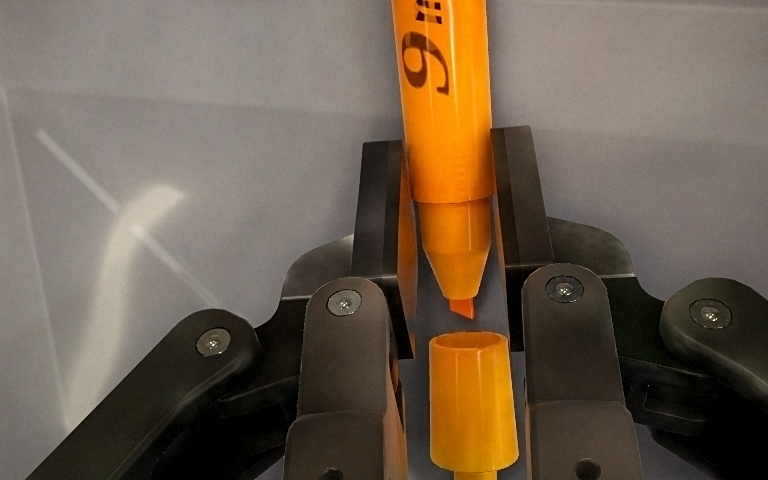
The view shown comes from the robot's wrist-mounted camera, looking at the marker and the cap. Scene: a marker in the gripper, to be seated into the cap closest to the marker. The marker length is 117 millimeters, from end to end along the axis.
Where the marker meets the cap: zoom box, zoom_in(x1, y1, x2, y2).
zoom_in(370, 160, 590, 380)
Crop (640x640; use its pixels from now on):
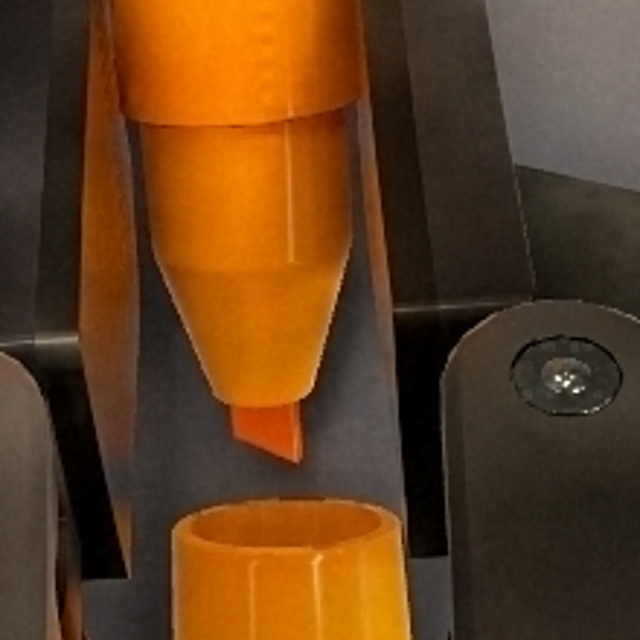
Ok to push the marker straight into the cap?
Not yet. Swing the marker's tail end 9° to the far side, pivoting on its leading end. Shift the marker 1.9 mm to the near side. Then slide it straight in.
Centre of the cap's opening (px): (285, 523)
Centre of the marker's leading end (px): (276, 459)
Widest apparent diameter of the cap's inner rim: 192 px
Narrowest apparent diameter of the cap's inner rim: 46 px
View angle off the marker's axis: 69°
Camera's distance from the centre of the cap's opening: 15.4 cm
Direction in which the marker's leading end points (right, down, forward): [0.10, 0.96, 0.25]
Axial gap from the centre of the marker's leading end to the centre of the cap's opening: 4.2 mm
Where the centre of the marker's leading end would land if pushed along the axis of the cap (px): (279, 517)
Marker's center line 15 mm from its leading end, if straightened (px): (265, 250)
